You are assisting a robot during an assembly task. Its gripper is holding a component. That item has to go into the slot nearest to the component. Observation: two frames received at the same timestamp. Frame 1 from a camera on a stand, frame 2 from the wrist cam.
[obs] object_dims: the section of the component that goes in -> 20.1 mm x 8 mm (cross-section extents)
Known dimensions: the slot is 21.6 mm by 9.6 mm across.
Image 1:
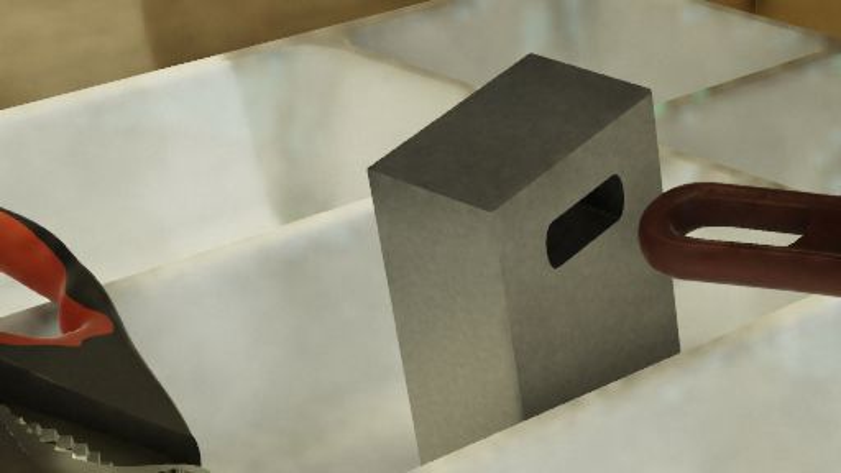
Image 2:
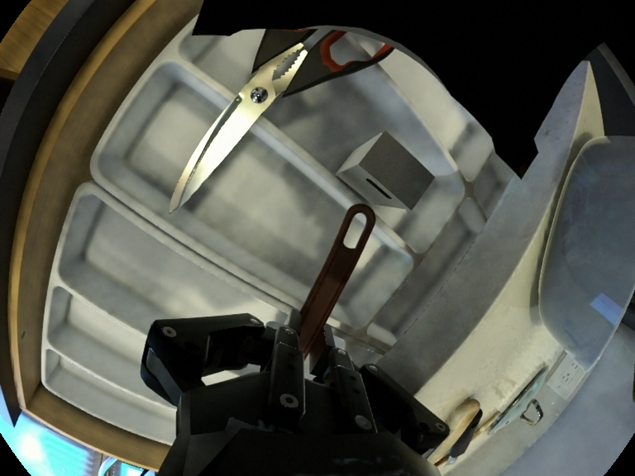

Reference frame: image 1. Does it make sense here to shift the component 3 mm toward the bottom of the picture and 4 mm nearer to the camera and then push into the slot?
Not yet. That move goes the wrong way. Tilt the component's back end 11° toward the bottom of the picture and 7° nearer to the camera, pivoting on its leading end. Twist it 5° clockwise, as seen from its back end. Move the component 3 mm toward the bottom of the picture and 4 mm further from the camera. Then guide it straight in.
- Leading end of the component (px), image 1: (643, 224)
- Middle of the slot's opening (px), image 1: (585, 221)
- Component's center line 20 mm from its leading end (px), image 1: (751, 237)
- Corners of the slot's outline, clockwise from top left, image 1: (543, 228), (621, 168), (626, 214), (549, 274)
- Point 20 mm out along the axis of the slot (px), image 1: (677, 253)
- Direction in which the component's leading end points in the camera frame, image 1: [-0.85, -0.11, 0.51]
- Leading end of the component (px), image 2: (366, 204)
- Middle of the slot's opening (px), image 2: (378, 188)
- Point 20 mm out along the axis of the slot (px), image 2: (360, 212)
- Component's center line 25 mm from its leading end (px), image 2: (350, 240)
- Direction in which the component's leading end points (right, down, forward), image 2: [0.42, -0.91, -0.05]
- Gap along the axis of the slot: 14 mm
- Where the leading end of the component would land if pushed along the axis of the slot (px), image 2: (379, 187)
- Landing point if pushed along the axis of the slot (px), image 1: (578, 201)
